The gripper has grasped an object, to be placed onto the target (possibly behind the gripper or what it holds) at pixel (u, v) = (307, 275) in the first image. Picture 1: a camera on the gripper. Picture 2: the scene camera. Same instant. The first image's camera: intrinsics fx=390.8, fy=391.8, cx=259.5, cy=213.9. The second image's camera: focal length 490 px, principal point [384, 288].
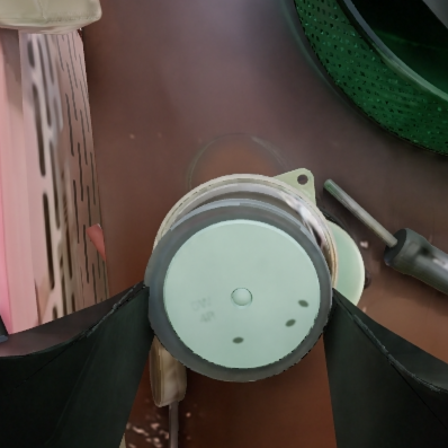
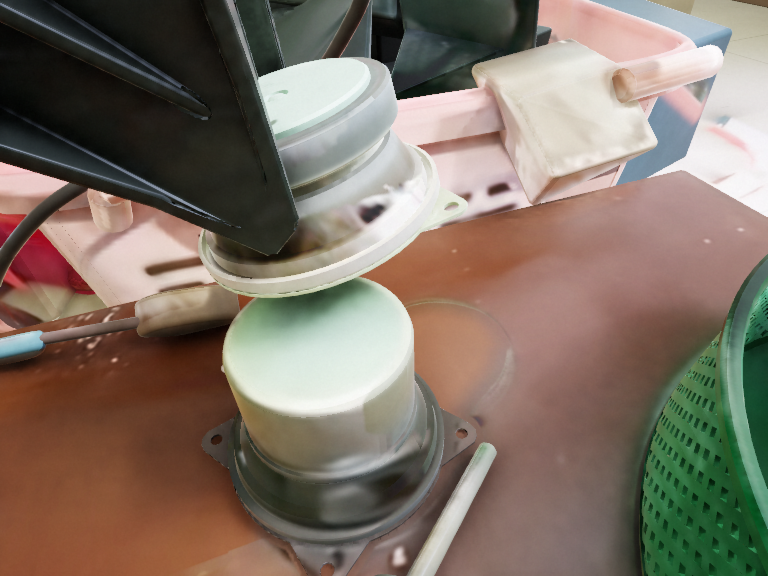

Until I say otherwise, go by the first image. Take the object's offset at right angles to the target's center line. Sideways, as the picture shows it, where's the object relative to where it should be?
Too far left
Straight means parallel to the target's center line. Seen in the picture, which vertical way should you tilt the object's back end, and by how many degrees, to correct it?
Up, 12°
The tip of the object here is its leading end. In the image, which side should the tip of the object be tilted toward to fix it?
Left
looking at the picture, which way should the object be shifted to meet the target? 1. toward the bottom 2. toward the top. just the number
1
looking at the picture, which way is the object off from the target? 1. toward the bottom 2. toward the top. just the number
2
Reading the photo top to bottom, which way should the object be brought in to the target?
Toward the bottom
